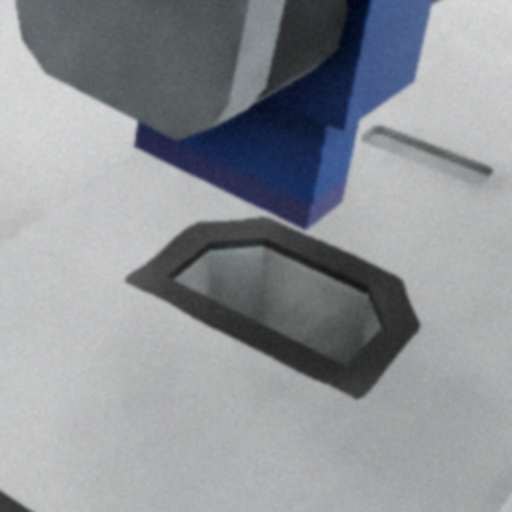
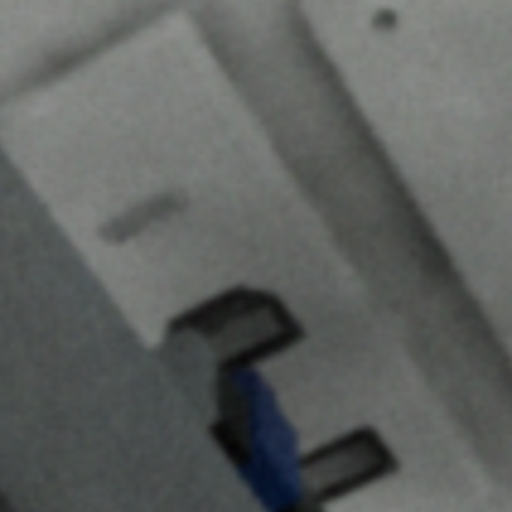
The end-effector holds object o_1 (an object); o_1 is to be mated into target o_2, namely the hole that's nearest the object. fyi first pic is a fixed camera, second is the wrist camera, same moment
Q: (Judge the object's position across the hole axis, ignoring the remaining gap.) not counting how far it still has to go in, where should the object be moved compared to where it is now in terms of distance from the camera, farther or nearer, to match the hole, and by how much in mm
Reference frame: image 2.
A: nearer, 4.3 mm

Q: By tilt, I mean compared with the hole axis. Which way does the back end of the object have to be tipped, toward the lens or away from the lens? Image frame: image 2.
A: Away from the lens

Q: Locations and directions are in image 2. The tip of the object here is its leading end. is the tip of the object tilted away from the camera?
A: yes

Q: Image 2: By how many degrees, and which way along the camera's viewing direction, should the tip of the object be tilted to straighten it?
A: 7° toward the camera
